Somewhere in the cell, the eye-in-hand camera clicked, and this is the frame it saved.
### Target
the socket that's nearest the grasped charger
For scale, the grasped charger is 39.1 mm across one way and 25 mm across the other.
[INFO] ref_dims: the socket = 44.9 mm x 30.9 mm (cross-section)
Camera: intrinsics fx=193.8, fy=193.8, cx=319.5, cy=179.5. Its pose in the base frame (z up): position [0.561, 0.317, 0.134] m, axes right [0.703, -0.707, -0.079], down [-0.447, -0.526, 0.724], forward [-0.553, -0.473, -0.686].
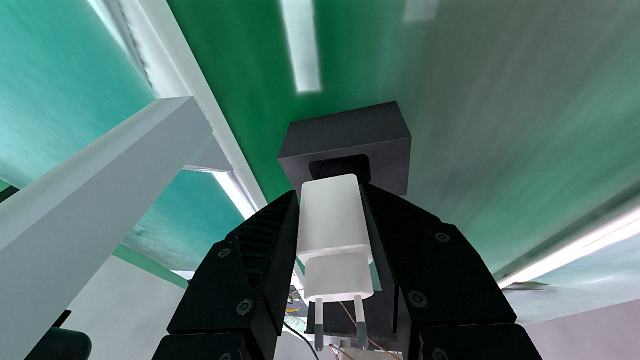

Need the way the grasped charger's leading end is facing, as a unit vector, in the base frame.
[-0.08, 0.04, -1.00]

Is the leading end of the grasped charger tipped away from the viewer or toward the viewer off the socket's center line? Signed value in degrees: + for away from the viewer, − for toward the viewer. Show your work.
If it were straight, the grasped charger would be seen about 49° from end-on
It's seen about 48° from end-on
Its tail end leans 49 - 48 = 1° toward the viewer, so its leading end points away from the viewer
=> 1

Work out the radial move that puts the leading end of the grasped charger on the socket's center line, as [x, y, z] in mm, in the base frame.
[6.7, -2.1, 0.0]

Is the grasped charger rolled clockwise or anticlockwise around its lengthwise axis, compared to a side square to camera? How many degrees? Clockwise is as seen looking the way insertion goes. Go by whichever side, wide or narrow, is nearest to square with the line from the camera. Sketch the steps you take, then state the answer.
Across its leading end, its midline runs from (305, 193) to (357, 183)
Square to the camera, that would run from (304, 190) to (357, 186)
So it's rolled about 10° anticlockwise
=> 10 degrees anticlockwise

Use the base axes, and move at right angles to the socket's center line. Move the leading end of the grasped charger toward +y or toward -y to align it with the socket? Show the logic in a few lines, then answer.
Move to the right ≈ 6.3 mm, along [0.73, -0.68, 0.00]
Move away from the viewer ≈ -3.1 mm, along [-0.68, -0.73, 0.00]
y: 6.3 × -0.68 + -3.1 × -0.73 = -2.0 mm
=> -y

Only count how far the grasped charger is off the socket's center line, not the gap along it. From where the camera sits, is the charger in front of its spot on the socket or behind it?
behind

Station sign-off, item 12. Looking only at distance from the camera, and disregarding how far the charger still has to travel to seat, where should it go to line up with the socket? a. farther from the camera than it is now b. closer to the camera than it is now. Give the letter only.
b

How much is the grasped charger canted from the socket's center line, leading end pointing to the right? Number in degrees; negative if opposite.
-5

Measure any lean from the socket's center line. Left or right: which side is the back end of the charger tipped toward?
Right

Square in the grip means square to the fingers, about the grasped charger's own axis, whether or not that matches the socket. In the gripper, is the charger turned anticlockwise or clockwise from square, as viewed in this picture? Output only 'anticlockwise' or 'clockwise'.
anticlockwise

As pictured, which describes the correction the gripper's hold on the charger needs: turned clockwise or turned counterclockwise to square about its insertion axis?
It needs to be turned clockwise.
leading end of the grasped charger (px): (331, 188)
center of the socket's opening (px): (340, 173)
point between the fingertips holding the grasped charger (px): (329, 204)
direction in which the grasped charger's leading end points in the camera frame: [-0.01, -0.71, 0.71]
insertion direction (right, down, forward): [0.08, -0.72, 0.69]
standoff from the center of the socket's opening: 13.3 mm
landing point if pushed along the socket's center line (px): (331, 175)
